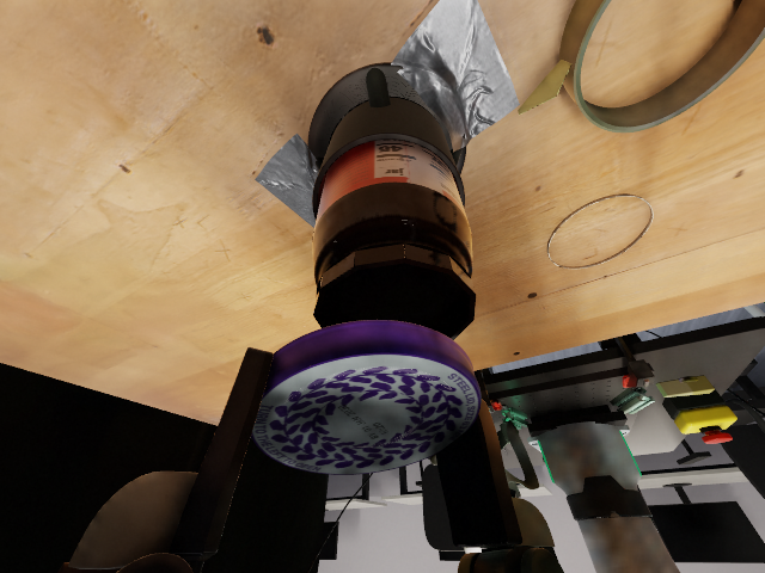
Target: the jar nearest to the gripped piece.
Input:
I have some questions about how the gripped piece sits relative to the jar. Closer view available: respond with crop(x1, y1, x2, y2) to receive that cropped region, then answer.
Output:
crop(160, 110, 540, 490)
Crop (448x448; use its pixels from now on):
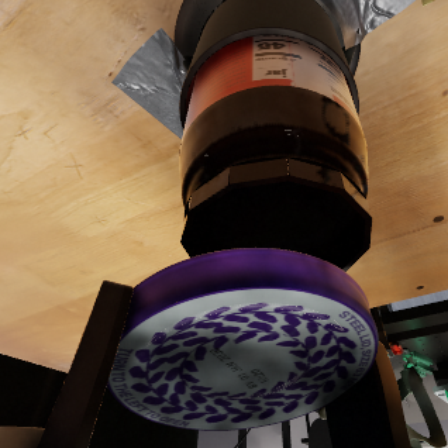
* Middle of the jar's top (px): (276, 245)
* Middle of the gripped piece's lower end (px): (243, 339)
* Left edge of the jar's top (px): (181, 247)
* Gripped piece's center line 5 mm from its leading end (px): (245, 357)
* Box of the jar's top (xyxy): [181, 175, 372, 291]
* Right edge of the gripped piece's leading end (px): (367, 326)
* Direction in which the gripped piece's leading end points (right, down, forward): [-0.12, -0.60, 0.79]
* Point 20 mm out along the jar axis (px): (279, 304)
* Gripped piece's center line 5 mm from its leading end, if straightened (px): (243, 359)
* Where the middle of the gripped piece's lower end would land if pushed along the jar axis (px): (245, 248)
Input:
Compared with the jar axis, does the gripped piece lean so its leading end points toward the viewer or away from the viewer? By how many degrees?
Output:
11.1° away
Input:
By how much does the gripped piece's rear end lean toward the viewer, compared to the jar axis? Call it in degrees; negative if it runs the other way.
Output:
+11.1
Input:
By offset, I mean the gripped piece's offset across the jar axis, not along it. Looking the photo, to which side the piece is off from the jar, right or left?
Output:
Left
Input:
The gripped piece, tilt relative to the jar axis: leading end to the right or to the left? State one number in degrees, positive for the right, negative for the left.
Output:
-5.9
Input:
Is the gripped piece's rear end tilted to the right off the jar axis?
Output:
Yes
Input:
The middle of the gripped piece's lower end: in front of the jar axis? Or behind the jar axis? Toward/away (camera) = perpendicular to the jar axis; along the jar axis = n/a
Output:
Behind
